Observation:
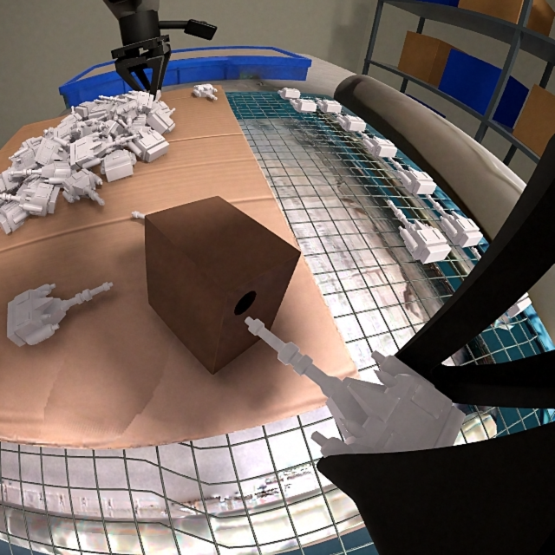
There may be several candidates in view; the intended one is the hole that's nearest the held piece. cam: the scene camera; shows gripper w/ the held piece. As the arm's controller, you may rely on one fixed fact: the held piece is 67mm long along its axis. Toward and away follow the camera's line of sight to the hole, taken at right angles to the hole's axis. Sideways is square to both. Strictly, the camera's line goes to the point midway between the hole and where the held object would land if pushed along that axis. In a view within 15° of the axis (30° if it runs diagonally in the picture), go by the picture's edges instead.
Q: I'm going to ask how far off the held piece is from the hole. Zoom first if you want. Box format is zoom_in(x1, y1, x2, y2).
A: zoom_in(180, 250, 350, 420)
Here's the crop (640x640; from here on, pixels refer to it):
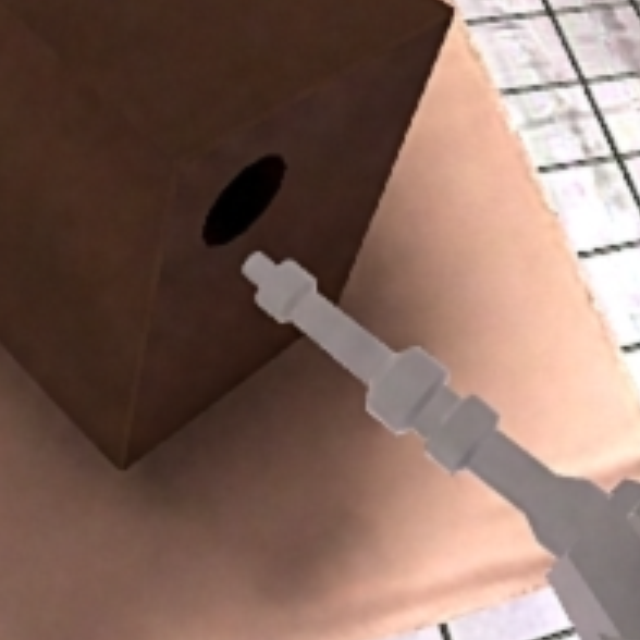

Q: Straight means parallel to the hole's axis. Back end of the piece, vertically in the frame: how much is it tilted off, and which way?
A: 2°, up

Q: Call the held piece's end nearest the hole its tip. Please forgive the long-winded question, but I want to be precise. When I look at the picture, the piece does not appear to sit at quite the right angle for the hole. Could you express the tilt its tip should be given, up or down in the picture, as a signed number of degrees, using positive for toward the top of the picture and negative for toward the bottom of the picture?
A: +2°

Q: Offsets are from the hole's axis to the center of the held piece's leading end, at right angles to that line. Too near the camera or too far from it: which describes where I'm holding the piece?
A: Too near the camera.

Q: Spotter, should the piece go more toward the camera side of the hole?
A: No

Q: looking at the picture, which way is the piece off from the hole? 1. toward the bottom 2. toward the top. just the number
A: 1

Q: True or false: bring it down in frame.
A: False

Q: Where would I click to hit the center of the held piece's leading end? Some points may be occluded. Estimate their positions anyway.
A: x=251, y=262

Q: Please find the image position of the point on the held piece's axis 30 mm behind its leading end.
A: x=556, y=507

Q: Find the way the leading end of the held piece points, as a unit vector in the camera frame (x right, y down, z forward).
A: [-0.76, -0.55, 0.35]

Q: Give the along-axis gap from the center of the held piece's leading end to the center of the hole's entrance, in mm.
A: 6 mm

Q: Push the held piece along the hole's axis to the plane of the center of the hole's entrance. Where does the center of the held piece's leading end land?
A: x=195, y=212

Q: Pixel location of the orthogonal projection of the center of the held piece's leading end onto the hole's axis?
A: x=297, y=247

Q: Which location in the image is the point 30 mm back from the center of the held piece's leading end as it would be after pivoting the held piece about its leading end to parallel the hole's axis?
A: x=549, y=515
